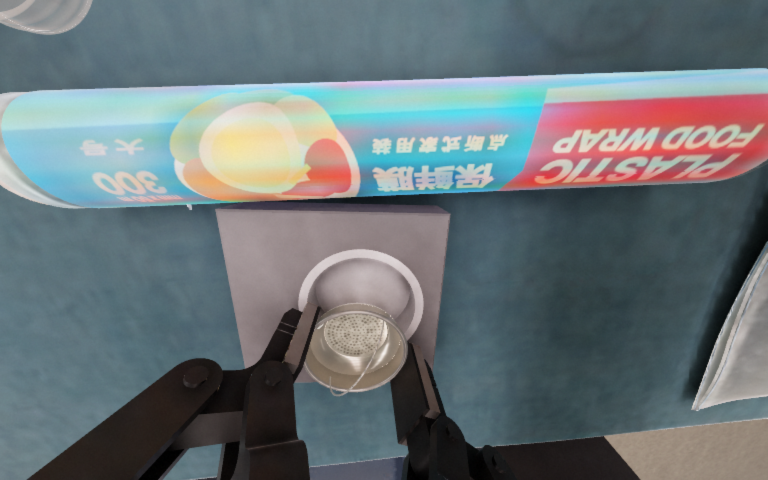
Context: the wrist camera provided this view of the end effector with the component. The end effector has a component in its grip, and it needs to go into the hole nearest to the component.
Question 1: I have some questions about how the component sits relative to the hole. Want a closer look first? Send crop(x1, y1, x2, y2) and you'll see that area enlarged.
crop(180, 180, 450, 450)
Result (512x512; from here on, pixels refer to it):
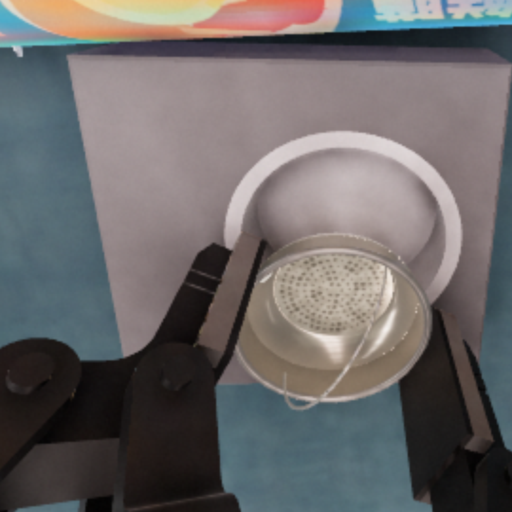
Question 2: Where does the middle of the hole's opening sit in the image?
[344, 242]
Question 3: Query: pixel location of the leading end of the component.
[334, 289]
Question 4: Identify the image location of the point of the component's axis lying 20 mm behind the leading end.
[332, 348]
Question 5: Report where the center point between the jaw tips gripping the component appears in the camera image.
[336, 308]
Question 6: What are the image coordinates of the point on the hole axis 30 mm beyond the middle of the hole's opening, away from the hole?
[336, 322]
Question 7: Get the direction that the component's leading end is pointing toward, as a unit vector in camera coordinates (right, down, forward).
[-0.08, -0.35, 0.93]
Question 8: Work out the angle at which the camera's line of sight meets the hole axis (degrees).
33.6
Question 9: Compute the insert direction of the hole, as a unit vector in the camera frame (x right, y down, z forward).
[-0.03, -0.29, 0.95]
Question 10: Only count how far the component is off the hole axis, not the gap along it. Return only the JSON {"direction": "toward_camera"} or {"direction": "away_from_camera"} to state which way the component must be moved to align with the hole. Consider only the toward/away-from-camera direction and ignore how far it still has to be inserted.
{"direction": "toward_camera"}
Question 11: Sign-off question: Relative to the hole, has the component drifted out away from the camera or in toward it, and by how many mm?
Out away from the camera, 15 mm
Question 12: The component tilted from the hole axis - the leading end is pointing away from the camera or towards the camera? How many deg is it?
2.8° towards
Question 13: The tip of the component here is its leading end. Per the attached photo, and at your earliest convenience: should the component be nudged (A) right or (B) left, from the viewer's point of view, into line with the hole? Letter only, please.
A
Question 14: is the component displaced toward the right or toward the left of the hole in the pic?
toward the left
